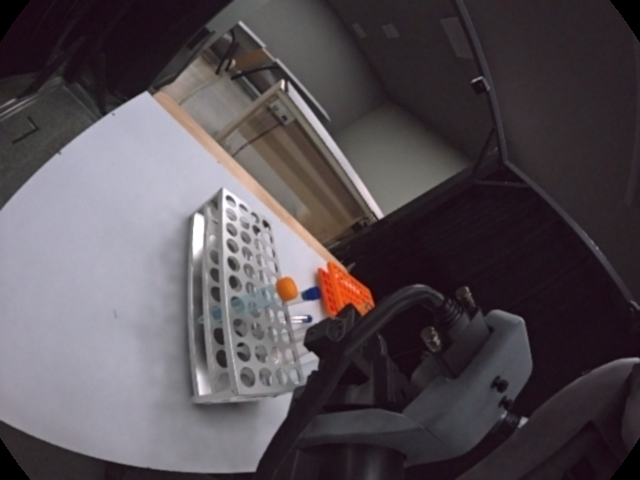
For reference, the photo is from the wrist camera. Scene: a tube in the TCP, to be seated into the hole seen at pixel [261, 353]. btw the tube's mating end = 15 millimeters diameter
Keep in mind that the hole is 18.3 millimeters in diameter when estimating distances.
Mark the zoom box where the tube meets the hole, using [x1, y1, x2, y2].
[220, 330, 320, 430]
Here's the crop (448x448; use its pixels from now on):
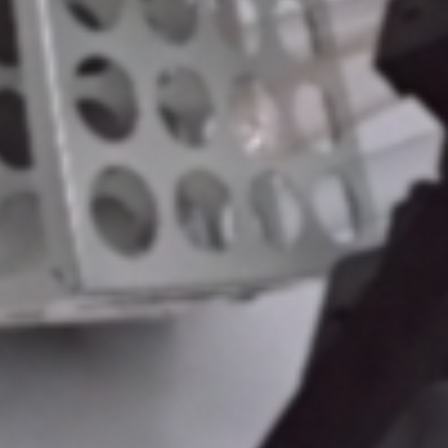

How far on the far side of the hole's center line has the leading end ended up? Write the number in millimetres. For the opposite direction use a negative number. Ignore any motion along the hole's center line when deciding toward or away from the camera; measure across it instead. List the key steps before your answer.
Leading end at (241, 136), hole at (186, 107)
Gap along the axis ≈ 17.1 mm
Pushed straight in, it lands at (181, 153)
Its miss has a component of 20.0 px towards the camera
Scale that way ≈ 3.1 px/mm
Offset = 20.0 / 3.1 = 6.5 mm
=> -6.5

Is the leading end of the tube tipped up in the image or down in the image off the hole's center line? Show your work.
Leading end at (241, 136)
30 mm back along its center line: (357, 80)
If it were straight, that would be at (361, 98)
The difference has a component of 18.0 px up in the image
At about 5.24 px/mm, that's 18.0 / 5.24 = 3.4 mm
Its tail end leans asin(3.4 / 30) = 7° that way, so its leading end points down in the image
=> Down

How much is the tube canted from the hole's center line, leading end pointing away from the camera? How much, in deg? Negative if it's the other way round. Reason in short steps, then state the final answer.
If it were straight, the tube would be seen about 51° from end-on
It's seen about 54° from end-on
Its tail end leans 54 - 51 = 3° away from the camera, so its leading end points towards the camera
=> -3

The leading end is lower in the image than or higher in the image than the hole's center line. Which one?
Lower

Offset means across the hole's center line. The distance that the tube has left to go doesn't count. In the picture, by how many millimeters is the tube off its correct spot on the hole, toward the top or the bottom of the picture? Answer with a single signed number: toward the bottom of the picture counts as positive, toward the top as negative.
+9.3 mm
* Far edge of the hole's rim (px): (212, 99)
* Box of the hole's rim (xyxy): [155, 66, 215, 147]
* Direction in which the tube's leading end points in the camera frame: [-0.80, 0.55, 0.23]
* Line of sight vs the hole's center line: 49°
